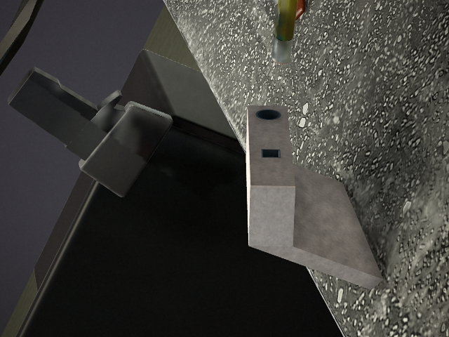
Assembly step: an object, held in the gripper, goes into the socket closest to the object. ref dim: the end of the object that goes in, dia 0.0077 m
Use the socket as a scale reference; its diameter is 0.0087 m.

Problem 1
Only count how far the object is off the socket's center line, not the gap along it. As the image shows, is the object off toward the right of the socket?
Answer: Yes
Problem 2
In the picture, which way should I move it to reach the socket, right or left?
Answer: left
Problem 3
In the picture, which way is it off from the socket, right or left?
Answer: right
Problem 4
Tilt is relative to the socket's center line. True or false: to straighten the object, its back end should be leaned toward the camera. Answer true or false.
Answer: false
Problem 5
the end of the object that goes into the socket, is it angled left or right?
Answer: left
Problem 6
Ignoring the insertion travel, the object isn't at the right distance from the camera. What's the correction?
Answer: Bring it closer to the camera.
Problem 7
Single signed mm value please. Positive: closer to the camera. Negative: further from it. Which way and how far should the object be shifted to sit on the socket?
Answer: 1
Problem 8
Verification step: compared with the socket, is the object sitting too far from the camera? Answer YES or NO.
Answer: YES
